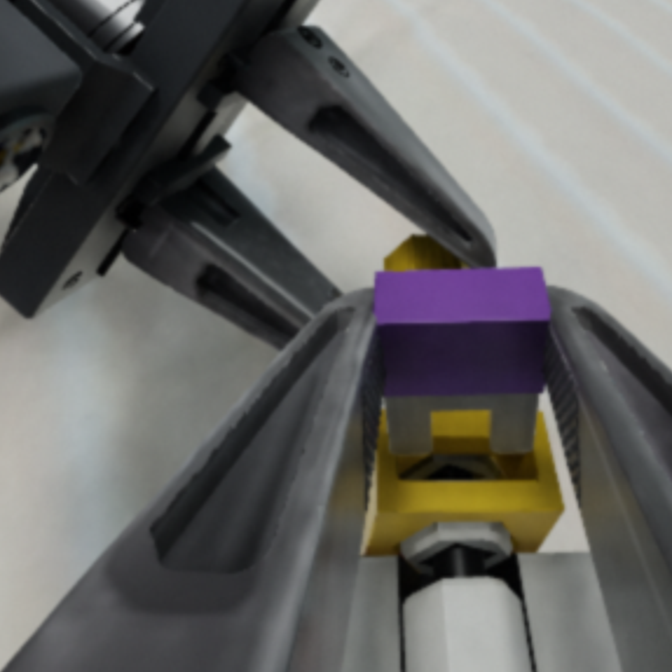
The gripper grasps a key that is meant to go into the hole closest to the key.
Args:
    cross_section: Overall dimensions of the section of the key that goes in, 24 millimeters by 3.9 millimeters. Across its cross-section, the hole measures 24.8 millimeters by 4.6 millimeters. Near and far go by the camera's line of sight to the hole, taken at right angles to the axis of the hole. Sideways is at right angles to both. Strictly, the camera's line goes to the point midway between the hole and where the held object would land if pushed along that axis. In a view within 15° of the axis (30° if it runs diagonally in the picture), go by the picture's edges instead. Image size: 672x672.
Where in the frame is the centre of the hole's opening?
(467, 458)

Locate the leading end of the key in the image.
(460, 448)

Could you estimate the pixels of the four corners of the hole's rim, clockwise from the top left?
(396, 437), (530, 438), (539, 481), (398, 481)

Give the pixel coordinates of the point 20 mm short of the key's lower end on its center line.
(460, 384)

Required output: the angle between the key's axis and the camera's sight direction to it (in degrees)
23

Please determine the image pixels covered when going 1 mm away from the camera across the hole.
6.2

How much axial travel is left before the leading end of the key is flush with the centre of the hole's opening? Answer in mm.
3.2 mm

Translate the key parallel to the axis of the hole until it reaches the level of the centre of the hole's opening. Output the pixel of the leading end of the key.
(457, 457)

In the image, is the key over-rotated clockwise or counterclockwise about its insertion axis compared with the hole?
clockwise

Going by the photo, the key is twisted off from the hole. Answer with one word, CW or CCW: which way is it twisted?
CW

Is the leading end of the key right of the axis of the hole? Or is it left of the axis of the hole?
left

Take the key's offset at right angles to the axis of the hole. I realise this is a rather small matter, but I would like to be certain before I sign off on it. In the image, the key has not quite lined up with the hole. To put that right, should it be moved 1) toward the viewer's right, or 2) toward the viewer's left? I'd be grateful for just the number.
1

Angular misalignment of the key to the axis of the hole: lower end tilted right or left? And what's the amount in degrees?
10 deg right

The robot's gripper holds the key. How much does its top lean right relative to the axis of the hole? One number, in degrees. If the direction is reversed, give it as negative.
-10

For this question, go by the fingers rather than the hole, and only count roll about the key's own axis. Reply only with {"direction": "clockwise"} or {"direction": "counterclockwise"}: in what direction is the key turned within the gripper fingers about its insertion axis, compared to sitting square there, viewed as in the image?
{"direction": "counterclockwise"}
